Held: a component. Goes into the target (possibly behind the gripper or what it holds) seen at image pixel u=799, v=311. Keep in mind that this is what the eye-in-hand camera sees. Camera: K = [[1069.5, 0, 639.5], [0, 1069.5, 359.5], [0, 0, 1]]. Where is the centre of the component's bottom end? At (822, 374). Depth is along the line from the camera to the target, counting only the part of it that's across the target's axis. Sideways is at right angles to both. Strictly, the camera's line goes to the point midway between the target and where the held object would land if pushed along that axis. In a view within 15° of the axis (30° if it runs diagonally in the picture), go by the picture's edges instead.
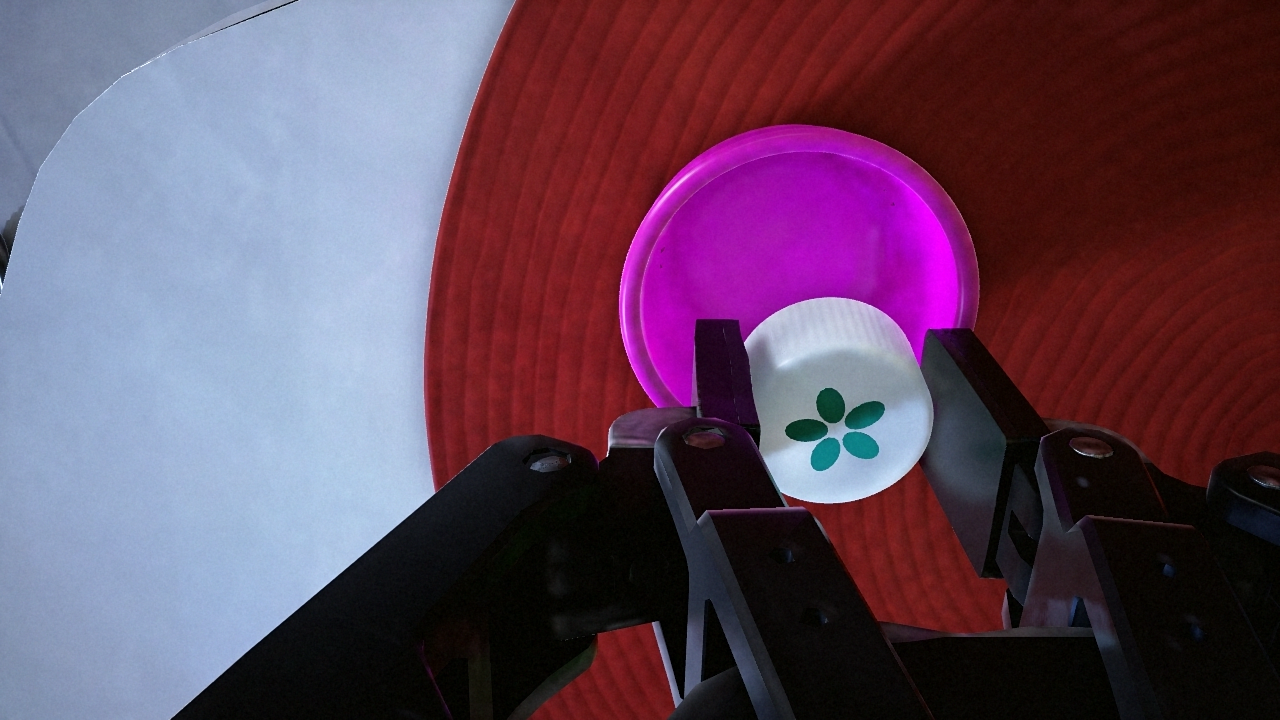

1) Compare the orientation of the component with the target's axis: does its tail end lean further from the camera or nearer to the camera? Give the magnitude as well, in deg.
Further, 5.8 degrees

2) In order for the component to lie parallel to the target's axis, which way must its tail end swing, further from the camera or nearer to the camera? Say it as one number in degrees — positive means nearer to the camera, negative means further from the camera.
5.8

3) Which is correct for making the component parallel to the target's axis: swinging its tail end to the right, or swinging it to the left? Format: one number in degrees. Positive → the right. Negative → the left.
2.2

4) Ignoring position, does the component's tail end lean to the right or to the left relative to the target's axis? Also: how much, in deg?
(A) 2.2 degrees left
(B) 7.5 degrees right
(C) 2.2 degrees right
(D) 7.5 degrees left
A

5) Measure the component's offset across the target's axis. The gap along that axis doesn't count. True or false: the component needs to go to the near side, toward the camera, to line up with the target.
True

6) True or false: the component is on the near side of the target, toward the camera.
False
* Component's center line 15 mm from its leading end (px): (836, 426)
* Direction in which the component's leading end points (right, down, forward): [0.00, -0.51, 0.86]
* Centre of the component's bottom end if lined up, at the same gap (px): (803, 323)
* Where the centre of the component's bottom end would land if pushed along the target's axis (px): (817, 362)
